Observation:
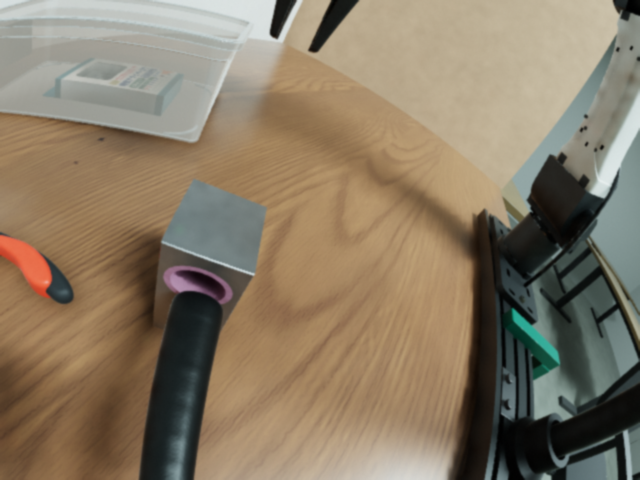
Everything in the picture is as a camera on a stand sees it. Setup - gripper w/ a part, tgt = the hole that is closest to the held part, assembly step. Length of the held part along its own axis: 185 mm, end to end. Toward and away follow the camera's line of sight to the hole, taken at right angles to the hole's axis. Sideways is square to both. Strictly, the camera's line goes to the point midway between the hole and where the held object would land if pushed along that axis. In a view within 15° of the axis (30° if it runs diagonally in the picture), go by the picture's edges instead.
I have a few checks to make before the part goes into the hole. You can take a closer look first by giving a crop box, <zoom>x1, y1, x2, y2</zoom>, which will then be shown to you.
<zoom>10, 200, 290, 480</zoom>
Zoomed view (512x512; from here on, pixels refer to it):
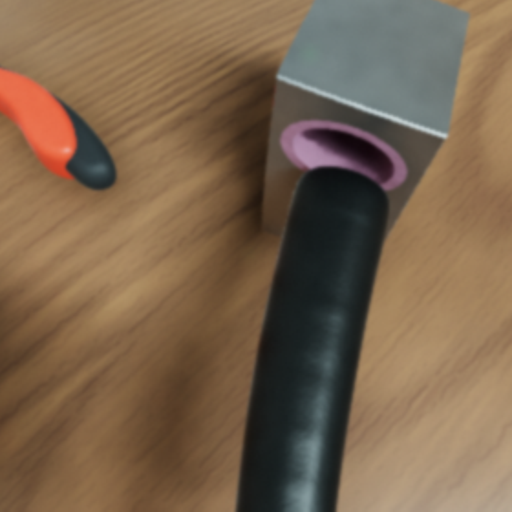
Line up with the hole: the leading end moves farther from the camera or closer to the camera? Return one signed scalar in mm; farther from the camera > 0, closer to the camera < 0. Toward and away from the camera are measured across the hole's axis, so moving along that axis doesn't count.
-3
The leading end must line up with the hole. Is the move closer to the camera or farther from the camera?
Closer
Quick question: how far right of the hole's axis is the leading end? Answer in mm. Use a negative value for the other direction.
2
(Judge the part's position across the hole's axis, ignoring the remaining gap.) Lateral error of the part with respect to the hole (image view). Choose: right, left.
Right
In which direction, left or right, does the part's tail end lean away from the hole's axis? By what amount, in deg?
0 deg
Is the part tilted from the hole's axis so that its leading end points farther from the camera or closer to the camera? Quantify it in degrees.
Farther, 1 deg
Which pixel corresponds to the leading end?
(347, 182)
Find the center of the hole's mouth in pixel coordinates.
(342, 159)
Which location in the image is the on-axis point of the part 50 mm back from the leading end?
(293, 435)
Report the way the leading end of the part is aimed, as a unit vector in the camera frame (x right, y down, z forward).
[-0.02, -0.69, 0.72]
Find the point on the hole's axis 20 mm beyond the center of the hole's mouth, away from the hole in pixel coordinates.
(318, 249)
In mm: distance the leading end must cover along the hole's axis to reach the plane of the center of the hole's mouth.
3 mm
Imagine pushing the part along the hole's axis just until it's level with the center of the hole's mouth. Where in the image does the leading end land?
(351, 169)
